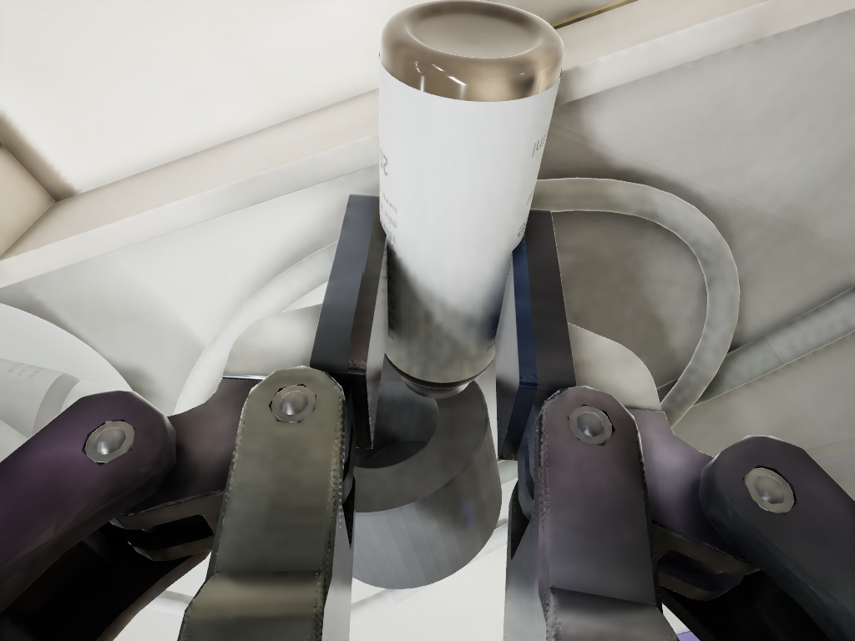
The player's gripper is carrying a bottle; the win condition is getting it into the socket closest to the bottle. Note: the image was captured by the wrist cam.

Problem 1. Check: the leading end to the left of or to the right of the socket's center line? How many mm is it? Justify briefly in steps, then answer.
Leading end at [435, 367], socket at [383, 421]
Gap along the axis ≈ 11.8 mm
Pushed straight in, it lands at [444, 405]
Its miss has a component of 63.7 px right
Scale that way ≈ 4.38 px/mm
Offset = 63.7 / 4.38 = 14.5 mm
=> right, 14.5 mm
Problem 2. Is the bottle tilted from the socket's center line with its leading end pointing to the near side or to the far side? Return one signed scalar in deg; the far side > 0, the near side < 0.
13
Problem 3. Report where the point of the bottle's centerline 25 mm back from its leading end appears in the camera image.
[445, 284]
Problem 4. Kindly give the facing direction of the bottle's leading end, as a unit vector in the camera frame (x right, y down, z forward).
[-0.06, 0.67, 0.74]
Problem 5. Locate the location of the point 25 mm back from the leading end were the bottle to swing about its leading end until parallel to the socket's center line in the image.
[412, 272]
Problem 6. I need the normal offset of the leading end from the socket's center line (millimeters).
14.6 mm
